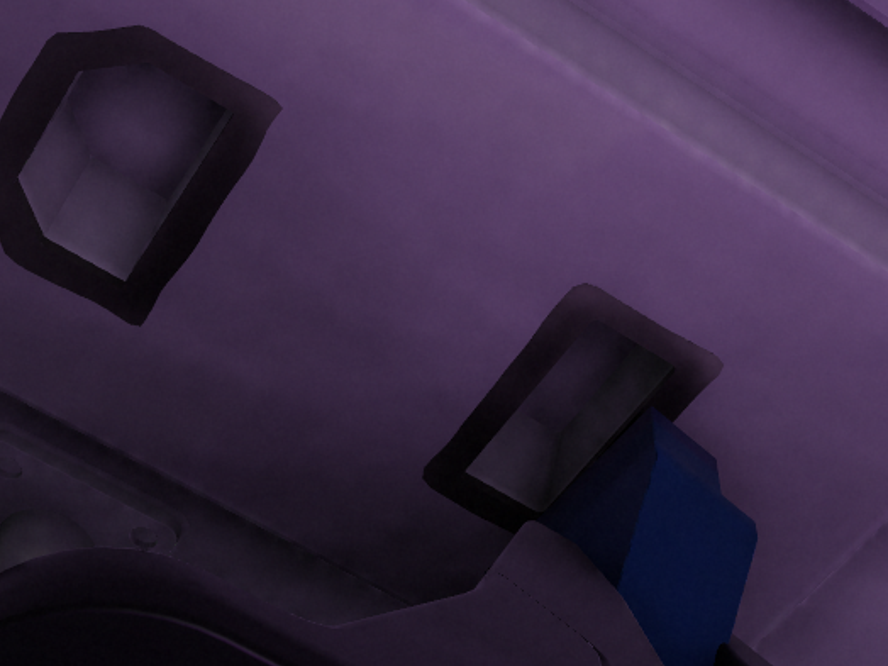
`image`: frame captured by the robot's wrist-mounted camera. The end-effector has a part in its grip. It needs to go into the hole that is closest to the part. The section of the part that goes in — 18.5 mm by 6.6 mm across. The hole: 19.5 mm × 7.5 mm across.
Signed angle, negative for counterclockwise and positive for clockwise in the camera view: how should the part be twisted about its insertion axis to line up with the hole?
-8°

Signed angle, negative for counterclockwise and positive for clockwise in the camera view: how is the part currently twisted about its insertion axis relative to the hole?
8°

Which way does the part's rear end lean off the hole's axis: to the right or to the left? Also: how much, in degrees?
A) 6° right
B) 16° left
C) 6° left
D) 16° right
A

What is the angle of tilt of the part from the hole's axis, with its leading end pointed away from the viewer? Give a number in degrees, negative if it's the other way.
14

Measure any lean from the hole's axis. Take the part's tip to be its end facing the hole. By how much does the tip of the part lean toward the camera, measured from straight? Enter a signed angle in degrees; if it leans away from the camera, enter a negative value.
-14°

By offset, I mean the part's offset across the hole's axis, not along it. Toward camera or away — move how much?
3 mm toward the camera.

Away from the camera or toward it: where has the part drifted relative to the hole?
Away from it

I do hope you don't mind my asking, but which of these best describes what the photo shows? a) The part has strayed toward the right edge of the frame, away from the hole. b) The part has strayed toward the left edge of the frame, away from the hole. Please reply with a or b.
a

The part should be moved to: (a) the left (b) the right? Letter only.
a
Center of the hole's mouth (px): (565, 424)
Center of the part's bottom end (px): (599, 516)
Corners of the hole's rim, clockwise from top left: (594, 316), (680, 368), (539, 523), (457, 477)
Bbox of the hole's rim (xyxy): [457, 316, 680, 523]
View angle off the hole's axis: 40°
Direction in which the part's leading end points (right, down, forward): [-0.09, -0.44, 0.89]
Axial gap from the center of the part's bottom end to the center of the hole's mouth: 6 mm
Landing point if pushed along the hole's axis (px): (608, 468)
